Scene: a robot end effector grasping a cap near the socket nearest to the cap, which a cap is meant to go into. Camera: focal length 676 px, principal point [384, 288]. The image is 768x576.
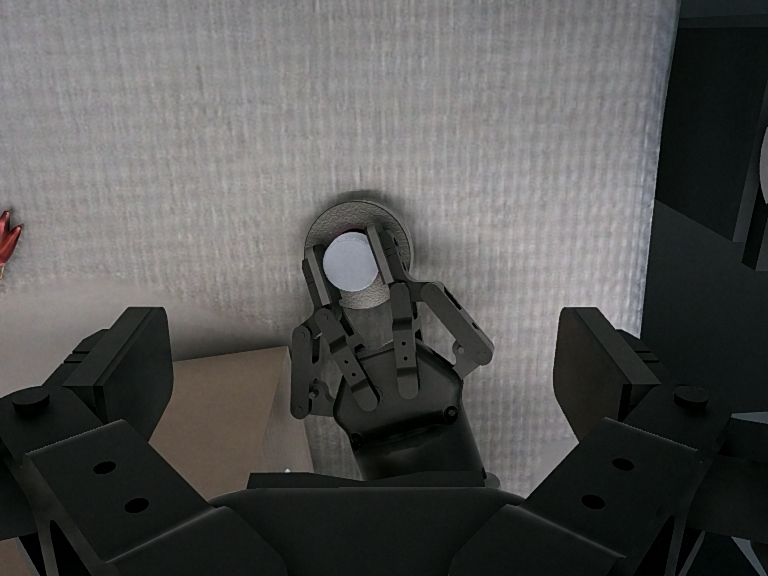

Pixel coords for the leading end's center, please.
[354, 257]
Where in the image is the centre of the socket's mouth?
[356, 256]
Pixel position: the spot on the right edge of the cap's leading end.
[381, 258]
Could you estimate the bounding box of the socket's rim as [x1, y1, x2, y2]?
[329, 228, 383, 283]
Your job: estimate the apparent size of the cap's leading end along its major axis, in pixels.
54
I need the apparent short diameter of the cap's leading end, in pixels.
51
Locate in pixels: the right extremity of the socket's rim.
[383, 256]
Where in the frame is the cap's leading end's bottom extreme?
[355, 283]
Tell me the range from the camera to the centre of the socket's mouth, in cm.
43.5 cm
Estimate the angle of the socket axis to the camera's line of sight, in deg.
15
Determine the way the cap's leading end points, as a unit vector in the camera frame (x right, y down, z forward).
[0.13, -0.33, 0.93]
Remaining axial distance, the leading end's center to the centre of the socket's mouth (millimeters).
Can't tell exactly when looking along the axis: roughly 0 to 21 mm. A side view would settle it.
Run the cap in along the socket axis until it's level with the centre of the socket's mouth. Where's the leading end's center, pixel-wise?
[355, 257]
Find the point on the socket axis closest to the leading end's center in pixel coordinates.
[355, 256]
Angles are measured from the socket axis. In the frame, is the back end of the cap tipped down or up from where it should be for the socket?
down
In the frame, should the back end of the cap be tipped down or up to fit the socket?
up
